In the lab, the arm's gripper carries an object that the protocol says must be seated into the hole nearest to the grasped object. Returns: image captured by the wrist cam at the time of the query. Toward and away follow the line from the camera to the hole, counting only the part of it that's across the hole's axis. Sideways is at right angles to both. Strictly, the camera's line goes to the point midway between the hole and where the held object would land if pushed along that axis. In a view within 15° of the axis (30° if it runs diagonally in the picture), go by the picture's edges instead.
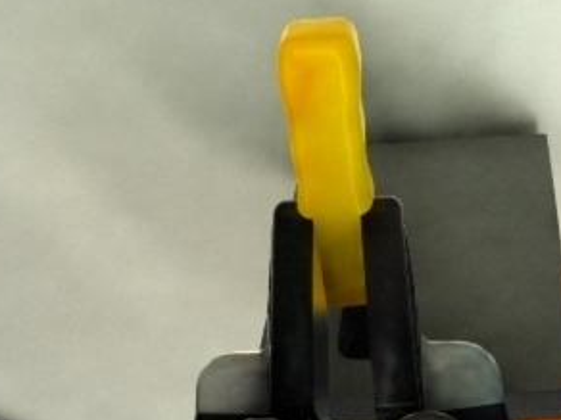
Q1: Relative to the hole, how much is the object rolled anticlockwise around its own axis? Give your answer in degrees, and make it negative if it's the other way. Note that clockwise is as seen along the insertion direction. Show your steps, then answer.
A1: Across its leading end, its midline runs from (321, 292) to (376, 288)
Matched to the hole, that would run from (321, 289) to (376, 291)
So it's rolled about 8° anticlockwise
Answer: 8

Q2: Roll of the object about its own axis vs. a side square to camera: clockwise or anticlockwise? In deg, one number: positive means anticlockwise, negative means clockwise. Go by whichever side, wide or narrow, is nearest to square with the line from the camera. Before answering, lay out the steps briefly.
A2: Across its leading end, its midline runs from (321, 292) to (376, 288)
Square to the camera, that would run from (321, 294) to (376, 286)
So it's rolled about 6° clockwise
Answer: -6

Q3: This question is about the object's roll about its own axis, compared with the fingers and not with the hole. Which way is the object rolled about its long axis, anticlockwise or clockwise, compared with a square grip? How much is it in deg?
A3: 1 degree clockwise

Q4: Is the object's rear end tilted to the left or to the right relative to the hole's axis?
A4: Right

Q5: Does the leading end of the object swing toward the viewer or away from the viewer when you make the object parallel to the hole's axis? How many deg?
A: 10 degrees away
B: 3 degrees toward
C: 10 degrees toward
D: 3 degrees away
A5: A

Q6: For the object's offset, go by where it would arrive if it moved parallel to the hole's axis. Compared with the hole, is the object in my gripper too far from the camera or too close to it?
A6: It's too close to the camera.
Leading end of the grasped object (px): (348, 290)
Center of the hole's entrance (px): (374, 327)
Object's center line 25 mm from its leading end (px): (334, 184)
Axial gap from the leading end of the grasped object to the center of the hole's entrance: 19.9 mm
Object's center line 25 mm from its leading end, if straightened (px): (316, 207)
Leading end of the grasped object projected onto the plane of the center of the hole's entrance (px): (368, 339)
